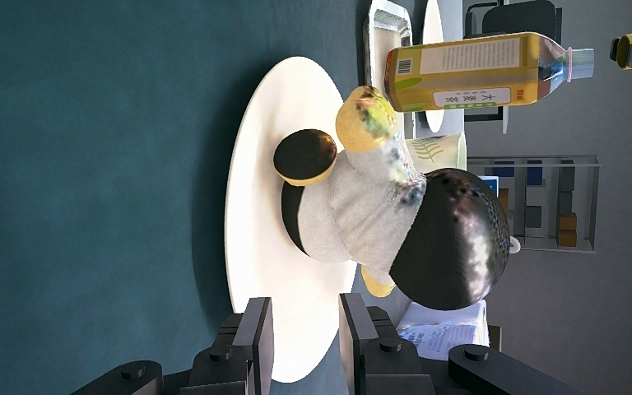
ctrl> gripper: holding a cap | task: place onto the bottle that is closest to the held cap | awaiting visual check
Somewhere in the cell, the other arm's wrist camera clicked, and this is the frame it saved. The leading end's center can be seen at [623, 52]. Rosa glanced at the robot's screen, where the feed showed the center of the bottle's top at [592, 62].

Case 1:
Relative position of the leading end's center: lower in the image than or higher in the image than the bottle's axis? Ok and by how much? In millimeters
higher, 7.2 mm
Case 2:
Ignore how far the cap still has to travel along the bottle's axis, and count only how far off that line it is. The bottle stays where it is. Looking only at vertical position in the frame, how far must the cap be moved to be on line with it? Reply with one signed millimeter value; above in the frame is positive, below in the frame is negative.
-7.2 mm
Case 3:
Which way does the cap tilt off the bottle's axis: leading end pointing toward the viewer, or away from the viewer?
toward
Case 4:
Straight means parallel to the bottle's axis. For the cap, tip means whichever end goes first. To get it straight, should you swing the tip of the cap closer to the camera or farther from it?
farther
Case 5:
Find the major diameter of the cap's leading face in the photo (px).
35 px
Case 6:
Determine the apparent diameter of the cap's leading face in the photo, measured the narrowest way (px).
14 px
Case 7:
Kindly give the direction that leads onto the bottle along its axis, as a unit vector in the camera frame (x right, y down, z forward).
[-0.92, -0.02, 0.39]
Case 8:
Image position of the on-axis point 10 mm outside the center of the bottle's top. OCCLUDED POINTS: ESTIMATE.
[604, 61]
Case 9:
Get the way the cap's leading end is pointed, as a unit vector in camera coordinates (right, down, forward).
[-0.98, 0.05, 0.19]
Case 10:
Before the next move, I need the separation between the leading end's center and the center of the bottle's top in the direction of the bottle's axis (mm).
25.1 mm
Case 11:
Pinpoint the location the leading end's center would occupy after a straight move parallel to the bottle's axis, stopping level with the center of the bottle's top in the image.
[593, 55]
